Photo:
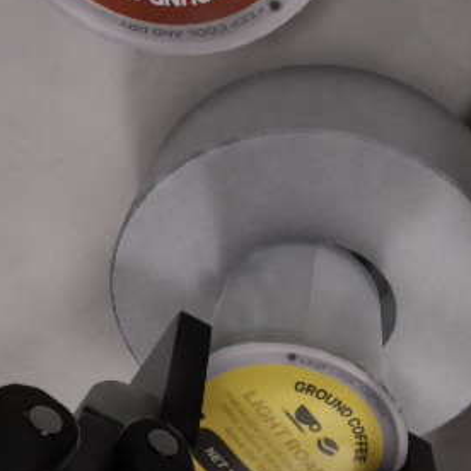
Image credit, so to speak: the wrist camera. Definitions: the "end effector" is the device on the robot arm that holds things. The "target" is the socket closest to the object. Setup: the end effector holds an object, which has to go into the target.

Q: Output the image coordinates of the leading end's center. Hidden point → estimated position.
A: [302, 299]
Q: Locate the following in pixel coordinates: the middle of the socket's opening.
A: [312, 310]
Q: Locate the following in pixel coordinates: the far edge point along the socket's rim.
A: [302, 372]
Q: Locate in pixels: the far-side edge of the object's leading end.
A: [293, 358]
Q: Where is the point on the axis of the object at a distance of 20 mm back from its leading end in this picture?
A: [293, 357]
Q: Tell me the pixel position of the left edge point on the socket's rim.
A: [228, 297]
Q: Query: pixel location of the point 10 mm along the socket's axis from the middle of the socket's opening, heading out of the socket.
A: [308, 337]
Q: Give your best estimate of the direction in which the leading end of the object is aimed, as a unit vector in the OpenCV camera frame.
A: [0.05, -0.50, 0.87]
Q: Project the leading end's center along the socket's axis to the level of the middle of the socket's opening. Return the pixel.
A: [302, 298]
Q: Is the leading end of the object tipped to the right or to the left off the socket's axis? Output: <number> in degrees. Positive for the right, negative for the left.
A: 0
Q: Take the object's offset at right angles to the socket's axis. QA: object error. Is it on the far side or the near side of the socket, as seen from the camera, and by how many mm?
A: Near side, 3 mm
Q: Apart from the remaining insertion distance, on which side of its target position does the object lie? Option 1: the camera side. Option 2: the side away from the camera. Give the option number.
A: 1
